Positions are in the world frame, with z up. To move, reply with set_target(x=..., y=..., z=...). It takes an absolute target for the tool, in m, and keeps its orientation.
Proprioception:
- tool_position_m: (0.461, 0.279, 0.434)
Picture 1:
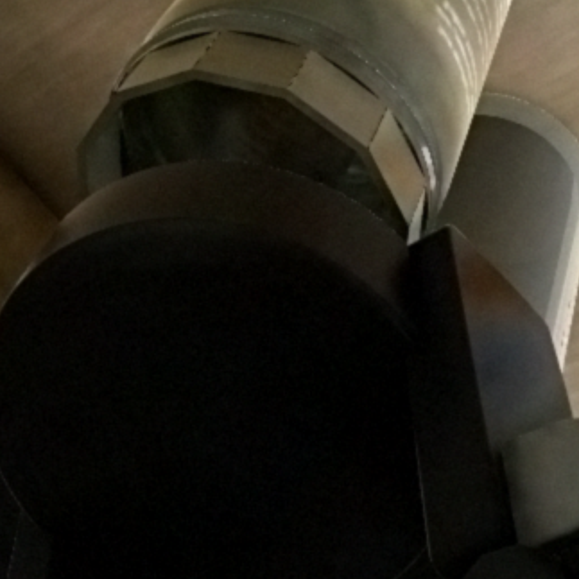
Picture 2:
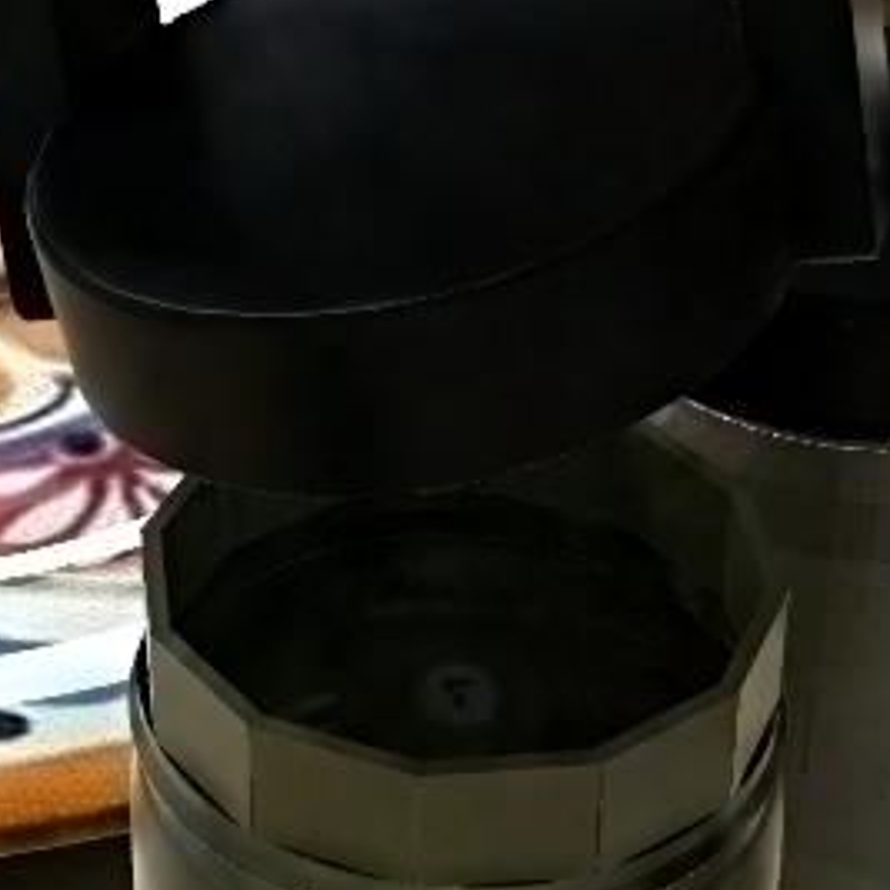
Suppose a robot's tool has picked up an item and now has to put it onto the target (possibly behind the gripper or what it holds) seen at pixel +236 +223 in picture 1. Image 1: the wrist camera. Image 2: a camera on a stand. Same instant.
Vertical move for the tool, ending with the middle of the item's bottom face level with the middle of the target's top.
set_target(x=0.461, y=0.279, z=0.415)
